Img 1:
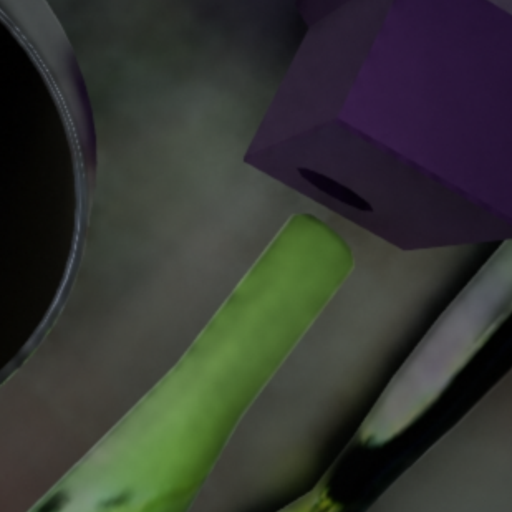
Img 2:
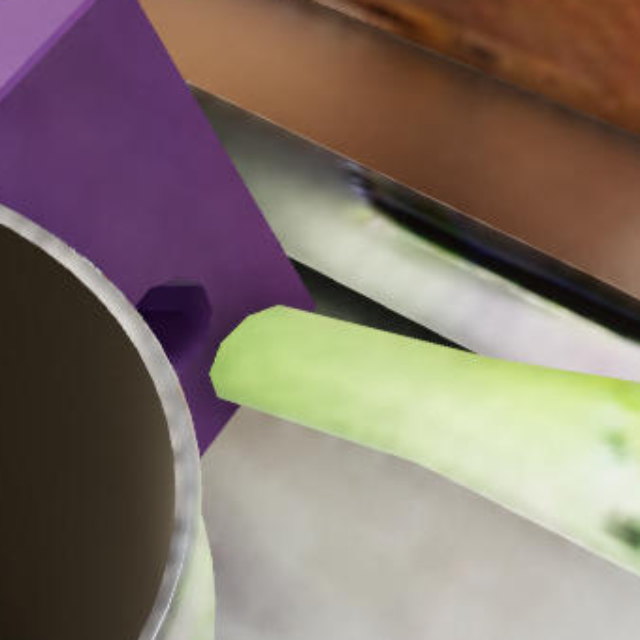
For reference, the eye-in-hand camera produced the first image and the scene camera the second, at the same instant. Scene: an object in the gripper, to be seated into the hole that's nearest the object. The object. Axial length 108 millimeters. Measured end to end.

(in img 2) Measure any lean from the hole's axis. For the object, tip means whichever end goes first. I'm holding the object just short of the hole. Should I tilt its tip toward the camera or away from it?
Toward the camera.
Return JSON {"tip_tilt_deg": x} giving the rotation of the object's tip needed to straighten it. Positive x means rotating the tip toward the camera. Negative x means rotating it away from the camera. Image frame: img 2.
{"tip_tilt_deg": 7}
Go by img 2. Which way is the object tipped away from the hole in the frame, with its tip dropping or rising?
rising
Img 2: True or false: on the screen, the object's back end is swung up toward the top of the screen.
False
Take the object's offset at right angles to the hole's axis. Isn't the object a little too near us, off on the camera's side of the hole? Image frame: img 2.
No
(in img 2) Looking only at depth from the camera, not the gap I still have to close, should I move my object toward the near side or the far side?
Toward the near side.
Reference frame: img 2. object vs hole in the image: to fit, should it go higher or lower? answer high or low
high
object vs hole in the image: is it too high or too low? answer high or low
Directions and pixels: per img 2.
low
